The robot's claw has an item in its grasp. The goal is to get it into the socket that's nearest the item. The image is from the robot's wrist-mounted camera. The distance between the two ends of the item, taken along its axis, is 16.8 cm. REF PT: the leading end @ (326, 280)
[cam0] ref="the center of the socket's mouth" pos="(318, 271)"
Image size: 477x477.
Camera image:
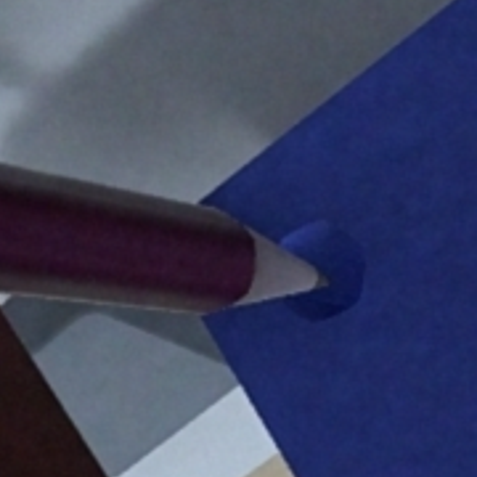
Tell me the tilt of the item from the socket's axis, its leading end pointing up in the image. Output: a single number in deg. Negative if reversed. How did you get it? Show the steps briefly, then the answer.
Leading end at (326, 280)
30 mm back along its center line: (155, 252)
If it were straight, that would be at (156, 242)
The difference has a component of 10.2 px down in the image
At about 13.47 px/mm, that's 10.2 / 13.47 = 0.8 mm
Its back end leans asin(0.8 / 30) = 2° that way, so its leading end points up in the image
=> 2

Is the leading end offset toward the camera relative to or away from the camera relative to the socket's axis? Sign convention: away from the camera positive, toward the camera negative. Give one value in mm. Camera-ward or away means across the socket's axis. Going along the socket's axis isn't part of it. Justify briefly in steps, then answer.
Leading end at (326, 280), socket at (318, 271)
Gap along the axis ≈ 2.6 mm
Pushed straight in, it lands at (338, 283)
Its miss has a component of 22.4 px toward the camera
Scale that way ≈ 10.4 px/mm
Offset = 22.4 / 10.4 = 2.2 mm
=> -2.2
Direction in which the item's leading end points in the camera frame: [0.63, 0.11, 0.77]
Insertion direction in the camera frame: [0.63, 0.13, 0.77]
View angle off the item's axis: 24 degrees
